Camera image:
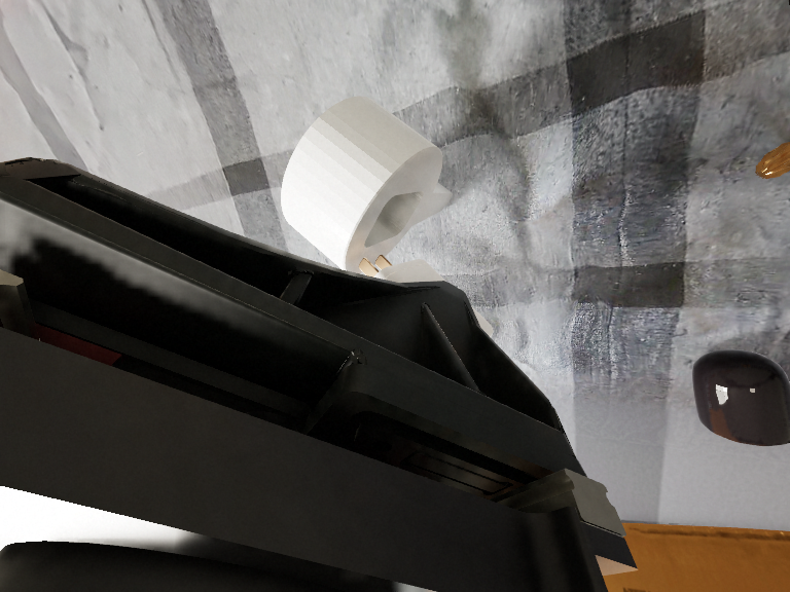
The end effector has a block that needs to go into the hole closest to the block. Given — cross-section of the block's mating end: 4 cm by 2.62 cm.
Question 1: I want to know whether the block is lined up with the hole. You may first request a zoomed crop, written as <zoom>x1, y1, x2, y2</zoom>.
<zoom>240, 160, 460, 380</zoom>
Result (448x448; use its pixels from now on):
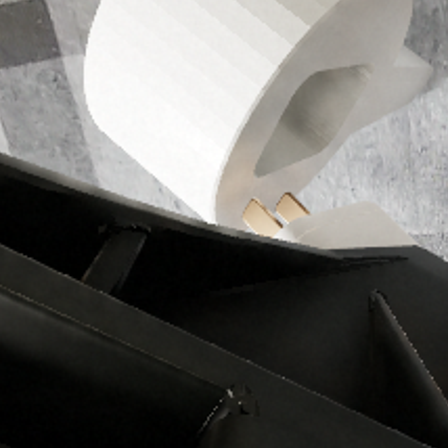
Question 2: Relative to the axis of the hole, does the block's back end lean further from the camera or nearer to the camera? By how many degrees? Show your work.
If it were straight, the block would be seen about 74° from end-on
It's seen about 67° from end-on
Its back end leans 74 - 67 = 7° nearer to the camera, so its leading end points further from the camera
Answer: nearer, 7 degrees
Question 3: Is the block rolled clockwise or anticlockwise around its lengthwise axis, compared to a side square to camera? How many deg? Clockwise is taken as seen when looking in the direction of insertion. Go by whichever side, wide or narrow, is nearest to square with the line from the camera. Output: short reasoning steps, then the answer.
Across its leading end, its midline runs from (258, 212) to (271, 193)
Square to the camera, that would run from (255, 212) to (274, 193)
So it's rolled about 32° anticlockwise
Answer: anticlockwise, 32 degrees
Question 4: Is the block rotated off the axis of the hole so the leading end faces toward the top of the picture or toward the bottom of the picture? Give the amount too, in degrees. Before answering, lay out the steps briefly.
Leading end at (265, 202)
10 mm back along its center line: (292, 232)
If it were straight, that would be at (297, 229)
The difference has a component of 4.1 px toward the bottom of the picture
At about 4.31 px/mm, that's 4.1 / 4.31 = 1.0 mm
Its back end leans asin(1.0 / 10) = 6° that way, so its leading end points toward the top of the picture
Answer: up, 6 degrees
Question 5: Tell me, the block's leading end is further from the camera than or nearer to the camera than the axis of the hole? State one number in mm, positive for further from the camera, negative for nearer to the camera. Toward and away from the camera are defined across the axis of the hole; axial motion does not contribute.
-7.4
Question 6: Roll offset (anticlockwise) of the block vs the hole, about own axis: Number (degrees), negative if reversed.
-2
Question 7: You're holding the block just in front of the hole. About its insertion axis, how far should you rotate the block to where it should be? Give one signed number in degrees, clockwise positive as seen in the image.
-2°
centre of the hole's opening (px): (317, 118)
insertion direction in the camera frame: [-0.75, -0.64, 0.14]
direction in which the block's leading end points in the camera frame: [-0.66, -0.71, 0.25]
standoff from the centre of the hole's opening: 4.9 mm
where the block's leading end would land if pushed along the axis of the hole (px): (249, 189)
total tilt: 9 degrees
